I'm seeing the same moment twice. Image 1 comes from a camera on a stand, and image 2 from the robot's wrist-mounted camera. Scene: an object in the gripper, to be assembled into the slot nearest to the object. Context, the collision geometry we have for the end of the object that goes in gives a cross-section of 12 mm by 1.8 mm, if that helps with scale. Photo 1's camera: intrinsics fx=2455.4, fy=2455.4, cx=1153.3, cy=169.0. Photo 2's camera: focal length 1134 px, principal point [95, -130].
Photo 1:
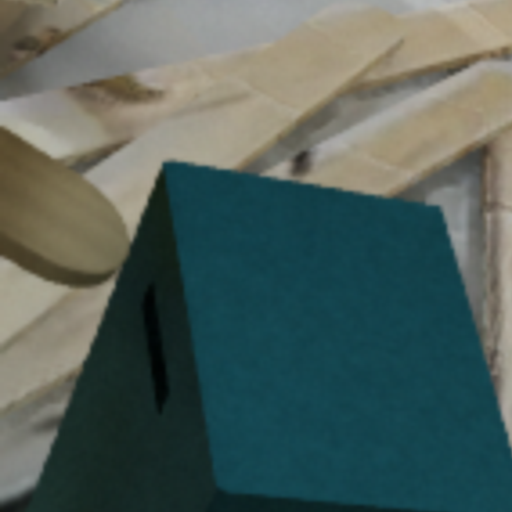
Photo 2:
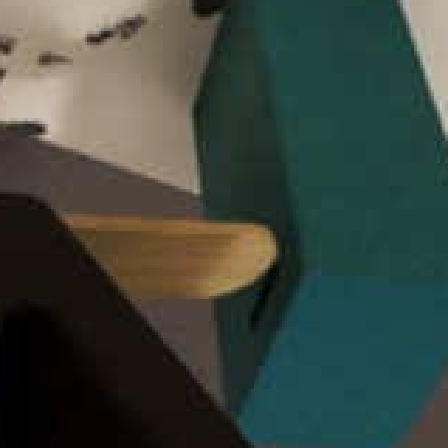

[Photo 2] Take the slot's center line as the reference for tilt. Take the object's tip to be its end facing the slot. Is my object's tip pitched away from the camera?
Yes.
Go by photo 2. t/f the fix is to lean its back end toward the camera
false
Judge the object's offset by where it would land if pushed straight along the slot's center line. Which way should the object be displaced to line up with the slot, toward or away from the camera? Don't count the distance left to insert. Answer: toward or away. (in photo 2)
away
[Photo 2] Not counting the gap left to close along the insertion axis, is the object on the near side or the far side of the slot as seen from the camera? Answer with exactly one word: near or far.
near
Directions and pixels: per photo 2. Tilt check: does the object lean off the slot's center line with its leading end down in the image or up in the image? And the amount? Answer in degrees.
3° up
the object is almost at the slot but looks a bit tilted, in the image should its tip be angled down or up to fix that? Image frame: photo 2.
its tip should be angled down.
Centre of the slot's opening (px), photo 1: [155, 346]
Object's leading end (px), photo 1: [122, 263]
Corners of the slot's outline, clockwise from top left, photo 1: [152, 277], [169, 391], [158, 418], [141, 303]
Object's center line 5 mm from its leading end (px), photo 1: [61, 226]
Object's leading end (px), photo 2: [266, 262]
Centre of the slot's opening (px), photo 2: [264, 295]
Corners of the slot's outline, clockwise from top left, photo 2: [276, 253], [279, 272], [252, 335], [250, 316]
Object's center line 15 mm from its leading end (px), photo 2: [159, 259]
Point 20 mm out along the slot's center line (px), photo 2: [98, 281]
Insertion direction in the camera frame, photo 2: [0.99, 0.12, 0.11]
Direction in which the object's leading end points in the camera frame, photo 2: [0.84, 0.19, 0.51]
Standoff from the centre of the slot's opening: 2.0 mm
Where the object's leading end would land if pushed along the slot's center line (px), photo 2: [282, 263]
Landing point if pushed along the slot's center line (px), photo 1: [149, 267]
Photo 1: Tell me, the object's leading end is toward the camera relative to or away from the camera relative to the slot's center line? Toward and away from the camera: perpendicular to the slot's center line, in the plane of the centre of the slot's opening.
Away
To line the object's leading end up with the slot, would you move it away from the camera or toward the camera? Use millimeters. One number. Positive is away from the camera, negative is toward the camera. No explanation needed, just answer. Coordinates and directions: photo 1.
-5.5
